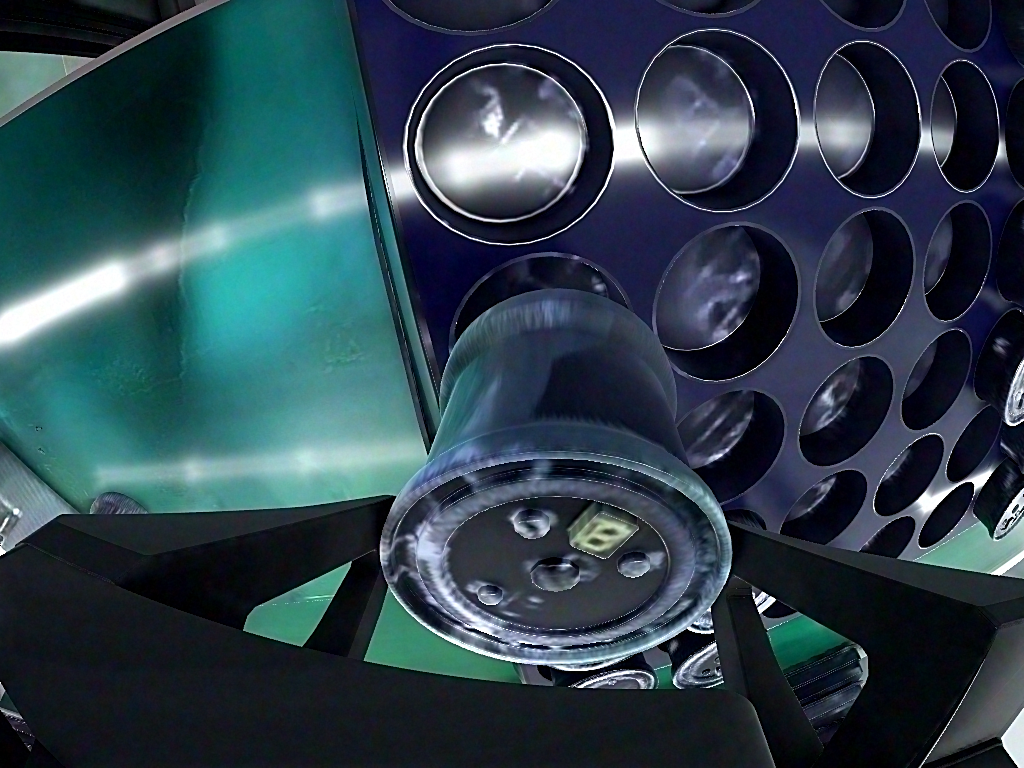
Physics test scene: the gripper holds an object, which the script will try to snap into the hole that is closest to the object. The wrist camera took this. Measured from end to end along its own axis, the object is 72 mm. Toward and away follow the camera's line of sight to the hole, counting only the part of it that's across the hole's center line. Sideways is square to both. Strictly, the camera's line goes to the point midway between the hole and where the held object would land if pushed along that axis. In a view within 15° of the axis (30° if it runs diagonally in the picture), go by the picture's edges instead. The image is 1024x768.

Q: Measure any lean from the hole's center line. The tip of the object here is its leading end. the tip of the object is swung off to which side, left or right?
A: right

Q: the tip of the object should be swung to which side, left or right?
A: left

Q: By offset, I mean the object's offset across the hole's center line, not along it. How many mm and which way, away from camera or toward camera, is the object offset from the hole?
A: 6 mm toward the camera.

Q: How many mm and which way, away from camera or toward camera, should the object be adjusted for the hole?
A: 6 mm away from the camera.

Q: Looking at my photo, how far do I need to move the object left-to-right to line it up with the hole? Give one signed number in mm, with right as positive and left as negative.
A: +3 mm

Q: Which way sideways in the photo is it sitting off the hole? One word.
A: left
